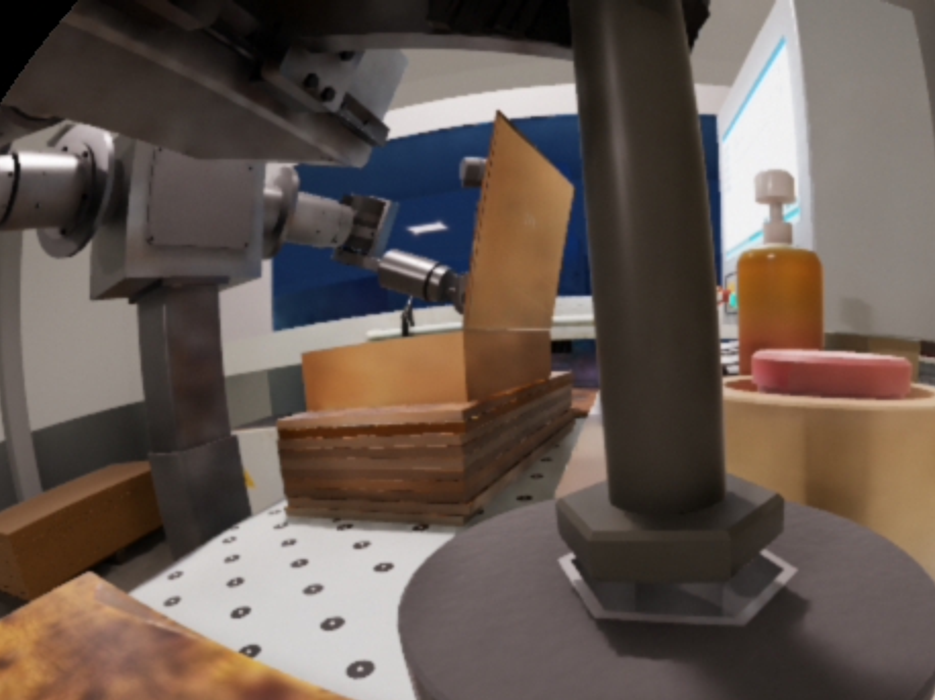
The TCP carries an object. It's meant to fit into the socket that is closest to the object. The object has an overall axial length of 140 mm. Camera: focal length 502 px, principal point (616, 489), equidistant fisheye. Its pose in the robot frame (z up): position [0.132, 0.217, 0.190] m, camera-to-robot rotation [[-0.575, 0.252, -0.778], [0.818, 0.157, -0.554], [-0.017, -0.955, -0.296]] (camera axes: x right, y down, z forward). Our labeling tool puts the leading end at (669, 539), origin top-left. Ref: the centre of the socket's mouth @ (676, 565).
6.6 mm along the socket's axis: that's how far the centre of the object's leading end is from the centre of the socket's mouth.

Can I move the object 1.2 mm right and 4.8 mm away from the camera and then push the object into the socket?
No. Swing the object's back end 3.2 degrees right, pivoting on its leading end. Then make that move, and slide it straight in.
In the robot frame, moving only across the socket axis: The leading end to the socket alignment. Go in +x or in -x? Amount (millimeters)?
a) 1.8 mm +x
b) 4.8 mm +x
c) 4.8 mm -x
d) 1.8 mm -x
c
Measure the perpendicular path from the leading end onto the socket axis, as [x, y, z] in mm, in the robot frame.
[-4.8, -1.2, 0.0]
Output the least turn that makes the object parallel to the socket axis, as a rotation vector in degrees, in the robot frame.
[-3, -1, 0]
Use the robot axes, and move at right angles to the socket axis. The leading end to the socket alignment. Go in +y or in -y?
-y
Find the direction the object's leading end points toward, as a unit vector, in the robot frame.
[-0.02, 0.05, -1.00]
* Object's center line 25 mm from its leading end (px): (660, 369)
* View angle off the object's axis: 67.4 degrees
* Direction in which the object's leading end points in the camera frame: [0.07, 0.96, 0.28]
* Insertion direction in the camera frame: [0.02, 0.96, 0.30]
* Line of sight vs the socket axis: 64.1 degrees
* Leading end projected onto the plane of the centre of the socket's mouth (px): (668, 579)
